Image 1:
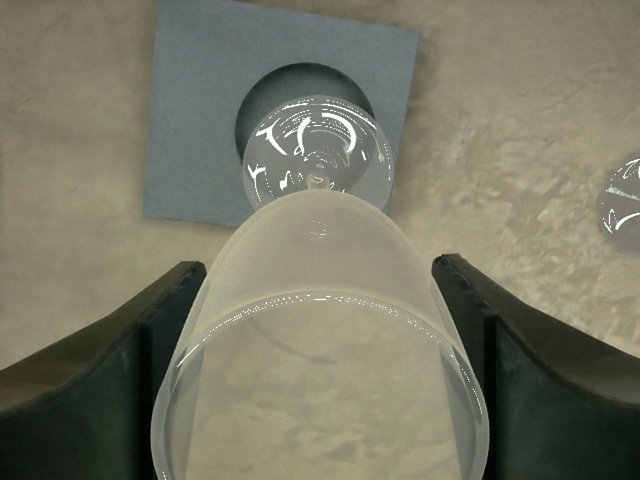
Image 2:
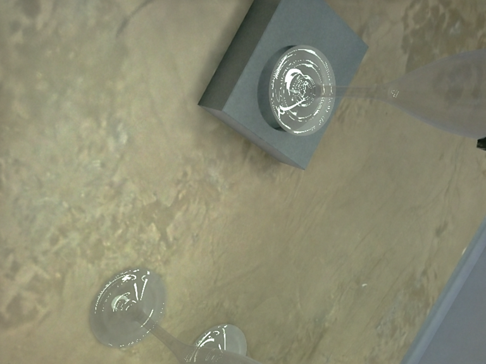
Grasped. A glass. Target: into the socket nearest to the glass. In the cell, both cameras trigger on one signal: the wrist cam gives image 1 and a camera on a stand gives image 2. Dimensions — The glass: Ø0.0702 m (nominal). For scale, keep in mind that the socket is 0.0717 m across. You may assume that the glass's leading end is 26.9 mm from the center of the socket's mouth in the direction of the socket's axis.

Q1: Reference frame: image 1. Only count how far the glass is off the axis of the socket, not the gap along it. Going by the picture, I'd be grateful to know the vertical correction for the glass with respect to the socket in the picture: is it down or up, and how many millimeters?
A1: Up, 13 mm
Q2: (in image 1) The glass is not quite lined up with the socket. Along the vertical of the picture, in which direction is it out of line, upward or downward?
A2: Downward
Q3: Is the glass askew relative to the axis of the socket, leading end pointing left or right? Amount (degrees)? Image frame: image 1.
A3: Right, 7.1 deg
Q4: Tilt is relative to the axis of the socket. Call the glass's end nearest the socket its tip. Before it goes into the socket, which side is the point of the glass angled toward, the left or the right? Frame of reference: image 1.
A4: It's angled toward the right.
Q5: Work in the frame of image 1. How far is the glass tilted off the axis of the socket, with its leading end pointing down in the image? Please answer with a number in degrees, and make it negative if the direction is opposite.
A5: -1.4
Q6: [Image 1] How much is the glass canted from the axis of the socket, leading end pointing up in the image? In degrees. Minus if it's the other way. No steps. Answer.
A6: 1.4
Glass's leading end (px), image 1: (318, 171)
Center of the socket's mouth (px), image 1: (306, 136)
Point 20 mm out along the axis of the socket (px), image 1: (310, 141)
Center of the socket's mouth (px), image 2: (291, 89)
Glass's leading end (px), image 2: (301, 91)
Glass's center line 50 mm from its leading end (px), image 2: (349, 91)
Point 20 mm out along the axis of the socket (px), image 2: (307, 92)
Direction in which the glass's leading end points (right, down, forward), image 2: [-0.63, -0.12, 0.77]
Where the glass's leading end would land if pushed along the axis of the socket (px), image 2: (279, 86)
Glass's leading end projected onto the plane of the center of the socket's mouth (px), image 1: (311, 161)
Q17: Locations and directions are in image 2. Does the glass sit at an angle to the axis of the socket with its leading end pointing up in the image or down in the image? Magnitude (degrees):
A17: Down, 7.2 deg
